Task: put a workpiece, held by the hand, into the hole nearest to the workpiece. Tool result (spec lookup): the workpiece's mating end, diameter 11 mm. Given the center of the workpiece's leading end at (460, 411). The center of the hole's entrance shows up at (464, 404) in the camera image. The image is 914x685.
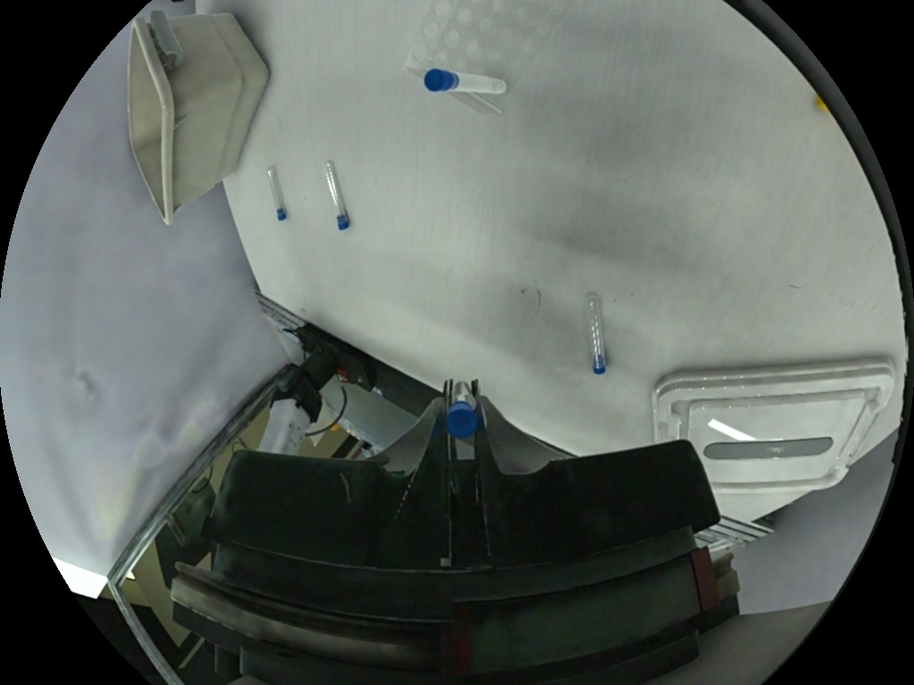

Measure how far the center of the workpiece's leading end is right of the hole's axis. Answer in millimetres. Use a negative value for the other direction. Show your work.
Leading end at (460, 411), hole at (464, 404)
Gap along the axis ≈ 21.3 mm
Pushed straight in, it lands at (460, 403)
Its miss has a component of 4.0 px left
Scale that way ≈ 1.91 px/mm
Offset = 4.0 / 1.91 = 2.1 mm
Final answer: -2.1
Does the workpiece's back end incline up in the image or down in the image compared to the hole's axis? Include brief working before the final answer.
Leading end at (460, 411)
10 mm back along its center line: (461, 418)
If it were straight, that would be at (461, 415)
The difference has a component of 3.0 px down in the image
At about 2.28 px/mm, that's 3.0 / 2.28 = 1.3 mm
Its back end leans asin(1.3 / 10) = 7° that way, so its leading end points up in the image
Final answer: down
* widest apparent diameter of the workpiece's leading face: 24 px
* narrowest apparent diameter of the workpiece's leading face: 22 px
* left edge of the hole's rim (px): (453, 404)
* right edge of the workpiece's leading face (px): (472, 411)
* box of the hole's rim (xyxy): [453, 393, 474, 414]
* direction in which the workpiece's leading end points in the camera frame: [-0.01, -0.10, 0.99]
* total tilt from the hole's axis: 8 deg
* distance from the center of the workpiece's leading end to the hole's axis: 2.1 mm
